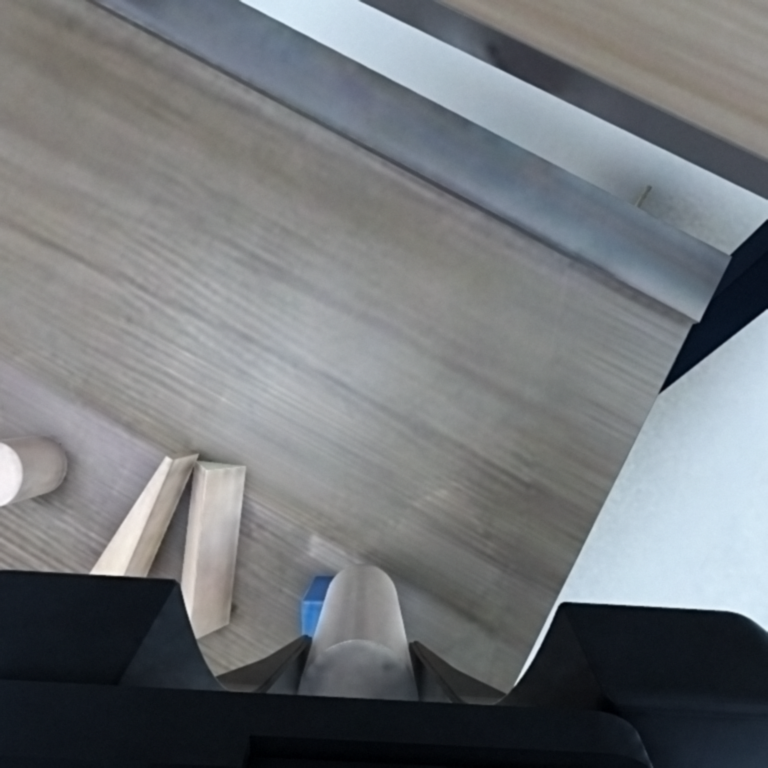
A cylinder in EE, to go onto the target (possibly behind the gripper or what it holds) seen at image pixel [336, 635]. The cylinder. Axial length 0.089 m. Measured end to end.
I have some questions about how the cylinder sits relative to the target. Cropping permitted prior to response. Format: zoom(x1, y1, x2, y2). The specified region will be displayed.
zoom(150, 378, 540, 768)
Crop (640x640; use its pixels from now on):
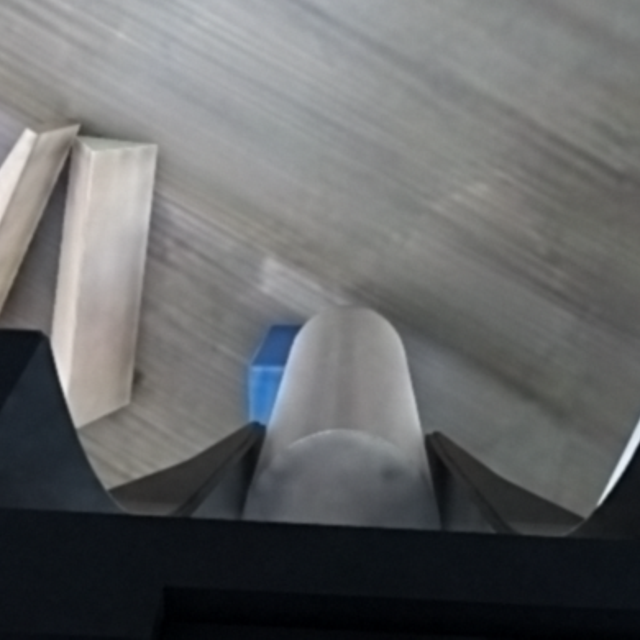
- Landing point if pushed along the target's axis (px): (349, 357)
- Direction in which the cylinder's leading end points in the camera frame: [-0.03, 0.14, 0.99]
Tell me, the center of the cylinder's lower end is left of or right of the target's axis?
Right
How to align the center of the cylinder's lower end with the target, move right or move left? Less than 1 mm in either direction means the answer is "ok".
Left
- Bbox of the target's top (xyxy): [247, 365, 363, 481]
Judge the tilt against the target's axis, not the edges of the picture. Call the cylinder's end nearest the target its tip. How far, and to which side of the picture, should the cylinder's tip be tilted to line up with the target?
3° to the right
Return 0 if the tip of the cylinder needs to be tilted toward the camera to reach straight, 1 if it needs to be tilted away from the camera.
0
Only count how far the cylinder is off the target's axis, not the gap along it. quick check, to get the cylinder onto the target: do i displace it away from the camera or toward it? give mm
away from the camera, 18.8 mm
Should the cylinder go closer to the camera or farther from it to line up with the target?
Farther
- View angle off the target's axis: 26°
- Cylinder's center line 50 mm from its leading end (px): (344, 438)
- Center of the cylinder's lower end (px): (347, 365)
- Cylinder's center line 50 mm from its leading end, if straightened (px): (324, 471)
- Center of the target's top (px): (305, 422)
